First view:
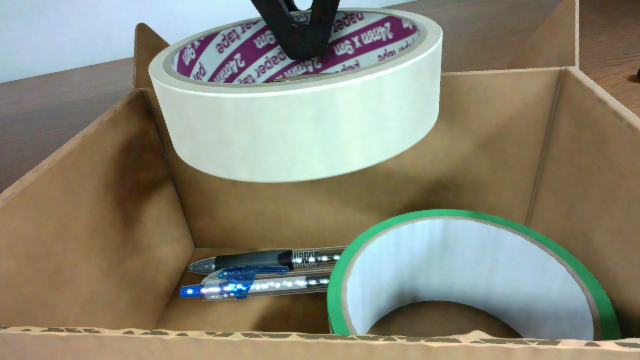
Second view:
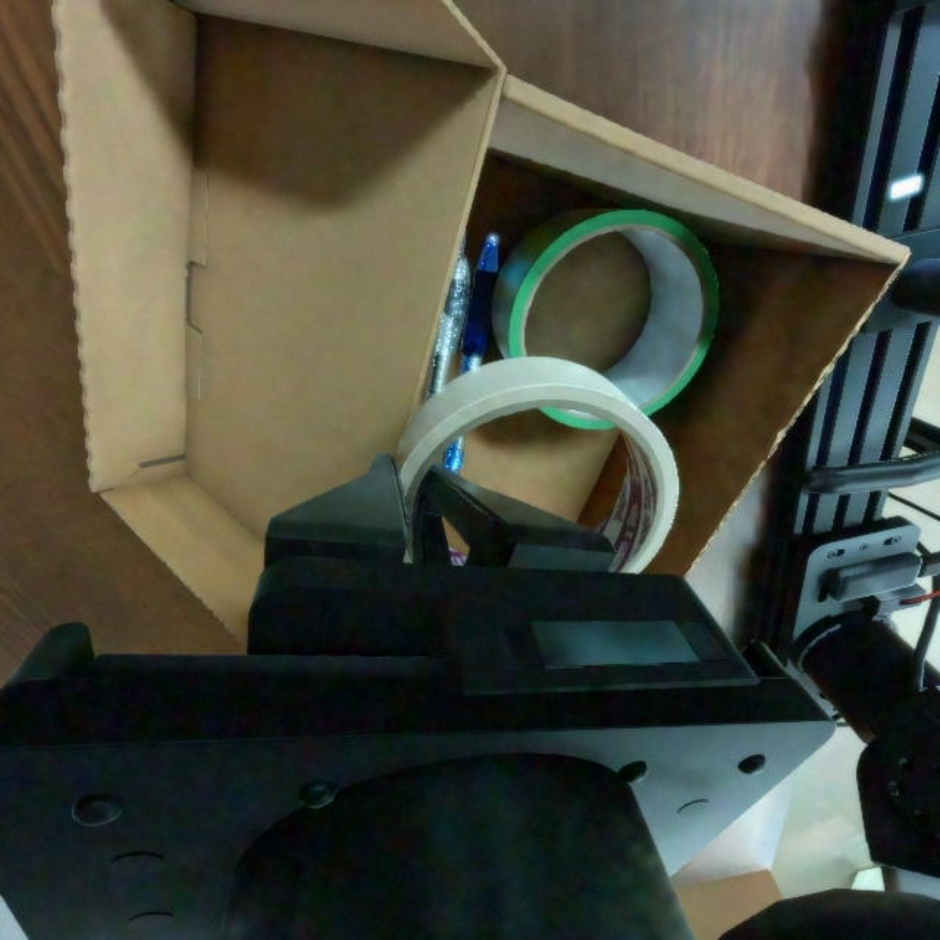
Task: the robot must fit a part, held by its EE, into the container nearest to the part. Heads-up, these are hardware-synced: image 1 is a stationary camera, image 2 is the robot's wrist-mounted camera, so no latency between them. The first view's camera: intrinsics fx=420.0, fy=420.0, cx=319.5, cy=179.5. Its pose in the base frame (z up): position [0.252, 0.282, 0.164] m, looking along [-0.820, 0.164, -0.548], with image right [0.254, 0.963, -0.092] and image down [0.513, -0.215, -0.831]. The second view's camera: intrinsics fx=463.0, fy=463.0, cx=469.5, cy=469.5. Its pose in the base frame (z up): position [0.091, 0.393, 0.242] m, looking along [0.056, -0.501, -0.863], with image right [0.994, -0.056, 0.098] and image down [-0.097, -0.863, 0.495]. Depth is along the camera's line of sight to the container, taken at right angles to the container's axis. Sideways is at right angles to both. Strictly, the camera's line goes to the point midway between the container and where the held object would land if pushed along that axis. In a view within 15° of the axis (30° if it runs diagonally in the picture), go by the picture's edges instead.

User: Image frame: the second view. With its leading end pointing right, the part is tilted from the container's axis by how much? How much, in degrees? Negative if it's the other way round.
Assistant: 1
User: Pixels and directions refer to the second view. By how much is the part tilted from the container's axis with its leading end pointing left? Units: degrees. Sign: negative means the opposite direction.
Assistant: -1
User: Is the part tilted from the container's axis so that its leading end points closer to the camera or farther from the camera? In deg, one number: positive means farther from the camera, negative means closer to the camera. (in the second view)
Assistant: 0
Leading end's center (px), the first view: (304, 111)
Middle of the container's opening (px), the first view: (326, 156)
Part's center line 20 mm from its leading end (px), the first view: (296, 54)
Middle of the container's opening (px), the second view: (585, 466)
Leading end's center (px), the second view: (520, 481)
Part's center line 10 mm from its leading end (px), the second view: (526, 496)
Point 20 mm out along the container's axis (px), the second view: (604, 496)
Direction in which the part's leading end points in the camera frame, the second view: [-0.09, -0.51, 0.86]
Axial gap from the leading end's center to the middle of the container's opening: 5 mm
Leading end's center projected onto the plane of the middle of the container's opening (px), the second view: (518, 474)
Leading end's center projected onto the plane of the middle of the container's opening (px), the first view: (305, 123)
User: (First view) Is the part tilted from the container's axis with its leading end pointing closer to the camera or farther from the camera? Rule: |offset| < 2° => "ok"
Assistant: ok
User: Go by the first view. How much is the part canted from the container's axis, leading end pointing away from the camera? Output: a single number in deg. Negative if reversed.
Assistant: -1
